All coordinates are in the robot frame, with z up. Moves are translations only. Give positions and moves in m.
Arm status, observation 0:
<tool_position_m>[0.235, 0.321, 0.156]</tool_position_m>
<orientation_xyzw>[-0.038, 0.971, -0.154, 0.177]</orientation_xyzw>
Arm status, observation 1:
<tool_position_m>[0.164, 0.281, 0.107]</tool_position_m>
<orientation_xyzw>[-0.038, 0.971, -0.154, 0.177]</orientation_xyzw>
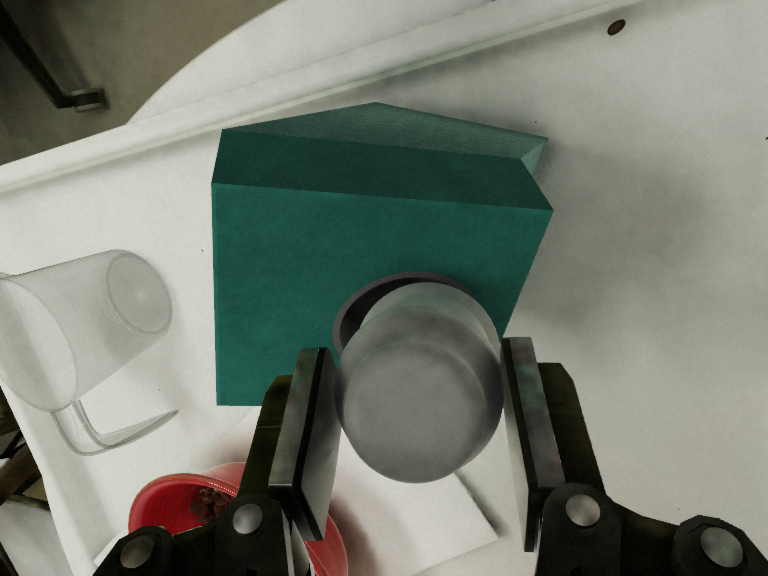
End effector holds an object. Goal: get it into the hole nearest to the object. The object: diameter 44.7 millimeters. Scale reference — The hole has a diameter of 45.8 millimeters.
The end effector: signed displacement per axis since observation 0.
[-0.071, -0.040, -0.049]
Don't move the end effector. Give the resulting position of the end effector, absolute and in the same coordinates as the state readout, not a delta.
[0.164, 0.281, 0.107]
